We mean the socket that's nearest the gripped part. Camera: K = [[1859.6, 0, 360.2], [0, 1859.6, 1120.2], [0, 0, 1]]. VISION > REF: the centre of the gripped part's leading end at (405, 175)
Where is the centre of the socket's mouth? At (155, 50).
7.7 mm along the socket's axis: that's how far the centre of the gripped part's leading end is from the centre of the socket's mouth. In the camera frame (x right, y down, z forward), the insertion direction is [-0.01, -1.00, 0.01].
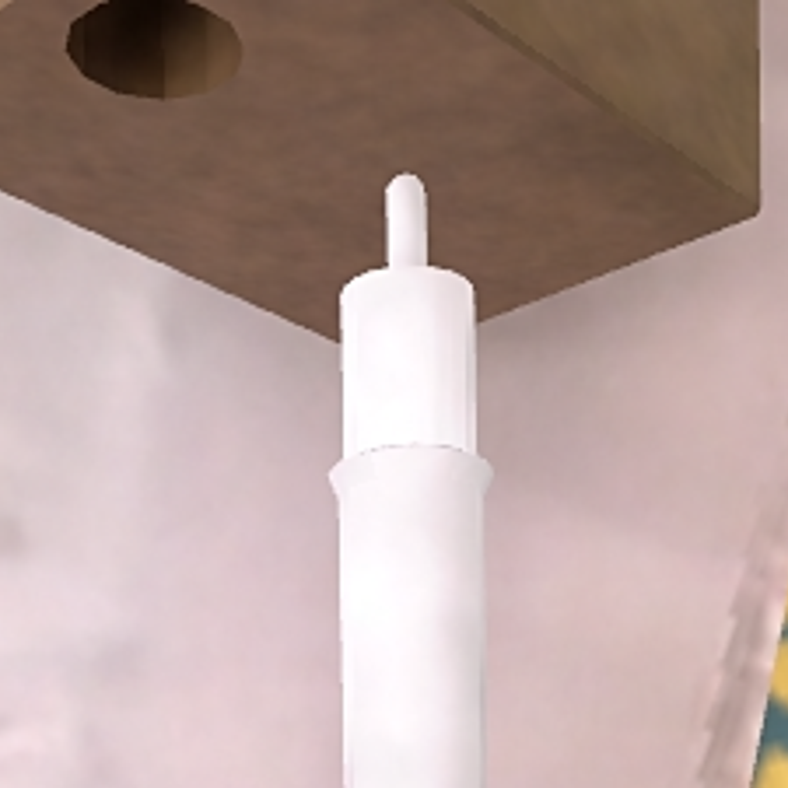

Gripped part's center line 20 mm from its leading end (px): (410, 457)
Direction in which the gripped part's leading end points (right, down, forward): [-0.02, -1.00, -0.02]
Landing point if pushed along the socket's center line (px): (404, 68)
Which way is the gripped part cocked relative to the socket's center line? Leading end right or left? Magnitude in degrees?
0.5° left
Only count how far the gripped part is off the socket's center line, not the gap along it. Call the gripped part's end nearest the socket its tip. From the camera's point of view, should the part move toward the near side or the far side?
Toward the near side.
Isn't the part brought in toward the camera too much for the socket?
No
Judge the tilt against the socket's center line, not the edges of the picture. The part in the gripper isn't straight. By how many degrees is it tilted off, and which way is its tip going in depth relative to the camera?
1.6°, tip toward the camera
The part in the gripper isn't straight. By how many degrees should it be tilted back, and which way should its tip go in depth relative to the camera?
1.6°, tip away from the camera
